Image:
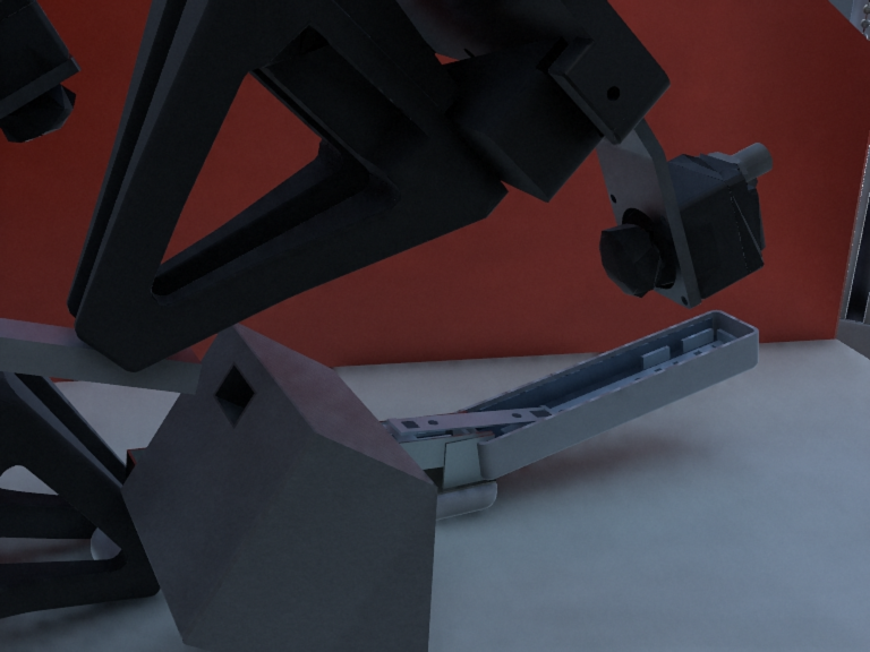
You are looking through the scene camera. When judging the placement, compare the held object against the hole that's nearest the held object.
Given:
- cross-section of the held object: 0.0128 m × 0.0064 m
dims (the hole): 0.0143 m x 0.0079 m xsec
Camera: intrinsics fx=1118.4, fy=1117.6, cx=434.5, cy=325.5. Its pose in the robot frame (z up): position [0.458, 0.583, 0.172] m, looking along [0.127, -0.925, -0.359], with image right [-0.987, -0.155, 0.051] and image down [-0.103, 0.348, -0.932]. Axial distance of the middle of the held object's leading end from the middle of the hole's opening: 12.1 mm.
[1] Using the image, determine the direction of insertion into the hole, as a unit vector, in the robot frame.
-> [-0.68, -0.50, -0.54]
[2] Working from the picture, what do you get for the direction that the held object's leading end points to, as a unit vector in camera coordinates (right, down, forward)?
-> [0.88, 0.15, 0.45]
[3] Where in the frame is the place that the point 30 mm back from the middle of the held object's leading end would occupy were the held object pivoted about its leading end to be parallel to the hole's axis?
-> [56, 308]
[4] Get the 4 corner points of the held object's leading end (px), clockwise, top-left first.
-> [188, 344], [202, 364], [195, 394], [181, 373]
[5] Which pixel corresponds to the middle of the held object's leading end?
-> [191, 369]
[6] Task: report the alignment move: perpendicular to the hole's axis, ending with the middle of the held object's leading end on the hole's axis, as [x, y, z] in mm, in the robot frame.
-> [1.8, -1.0, -1.4]
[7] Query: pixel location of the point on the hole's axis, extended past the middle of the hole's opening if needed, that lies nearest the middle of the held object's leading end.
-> [185, 372]
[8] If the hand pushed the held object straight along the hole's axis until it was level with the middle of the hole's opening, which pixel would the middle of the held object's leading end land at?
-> [240, 391]
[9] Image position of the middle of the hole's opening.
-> [234, 394]
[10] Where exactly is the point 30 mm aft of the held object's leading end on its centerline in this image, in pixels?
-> [37, 348]
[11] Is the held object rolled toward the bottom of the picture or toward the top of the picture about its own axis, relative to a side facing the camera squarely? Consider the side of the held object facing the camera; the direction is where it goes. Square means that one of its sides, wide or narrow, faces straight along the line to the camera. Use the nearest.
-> Down
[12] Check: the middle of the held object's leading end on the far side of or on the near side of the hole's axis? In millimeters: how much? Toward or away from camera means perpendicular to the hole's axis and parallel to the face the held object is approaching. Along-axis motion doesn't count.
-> Near side, 2.2 mm
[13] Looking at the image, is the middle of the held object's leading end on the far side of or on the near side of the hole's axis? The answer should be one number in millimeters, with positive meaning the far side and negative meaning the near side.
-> -2.2
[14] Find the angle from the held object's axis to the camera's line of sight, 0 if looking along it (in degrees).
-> 75 deg
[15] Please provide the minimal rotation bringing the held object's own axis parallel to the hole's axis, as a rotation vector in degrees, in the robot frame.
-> [9, -16, 4]
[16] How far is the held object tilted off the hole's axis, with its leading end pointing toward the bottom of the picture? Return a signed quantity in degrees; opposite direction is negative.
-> -16
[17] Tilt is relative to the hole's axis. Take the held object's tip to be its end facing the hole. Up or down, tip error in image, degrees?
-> Up 16°
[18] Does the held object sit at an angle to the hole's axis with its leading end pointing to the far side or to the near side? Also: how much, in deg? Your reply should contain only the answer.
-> Near side, 9 deg
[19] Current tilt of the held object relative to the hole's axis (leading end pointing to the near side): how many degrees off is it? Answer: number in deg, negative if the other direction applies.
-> +9
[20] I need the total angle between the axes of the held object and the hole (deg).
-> 18 deg
